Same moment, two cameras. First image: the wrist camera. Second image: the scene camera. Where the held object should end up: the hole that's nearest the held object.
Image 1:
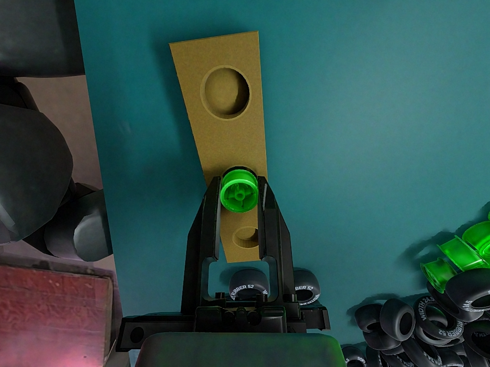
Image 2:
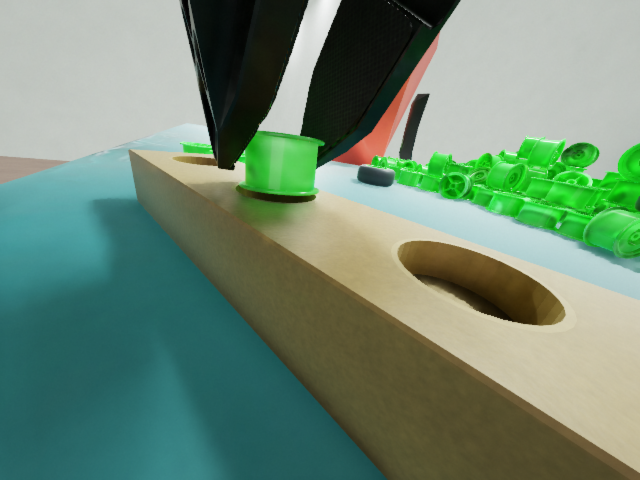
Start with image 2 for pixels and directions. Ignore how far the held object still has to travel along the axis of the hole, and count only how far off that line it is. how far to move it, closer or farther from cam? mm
farther, 1.6 mm

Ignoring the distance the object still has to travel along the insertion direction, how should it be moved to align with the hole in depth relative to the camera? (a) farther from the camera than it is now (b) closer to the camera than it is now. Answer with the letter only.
a

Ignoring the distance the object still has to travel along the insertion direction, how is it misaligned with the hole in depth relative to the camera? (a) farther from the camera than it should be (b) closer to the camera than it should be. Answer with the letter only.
b

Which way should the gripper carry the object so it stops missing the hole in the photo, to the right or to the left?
It should carry it to the left.

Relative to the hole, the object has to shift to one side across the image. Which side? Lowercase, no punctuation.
left

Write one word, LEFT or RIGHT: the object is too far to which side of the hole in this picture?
RIGHT

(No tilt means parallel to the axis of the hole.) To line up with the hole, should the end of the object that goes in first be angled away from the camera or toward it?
away

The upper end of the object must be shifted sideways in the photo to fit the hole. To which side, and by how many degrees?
Right, 2°

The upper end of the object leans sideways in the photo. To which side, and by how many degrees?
Left, 2°
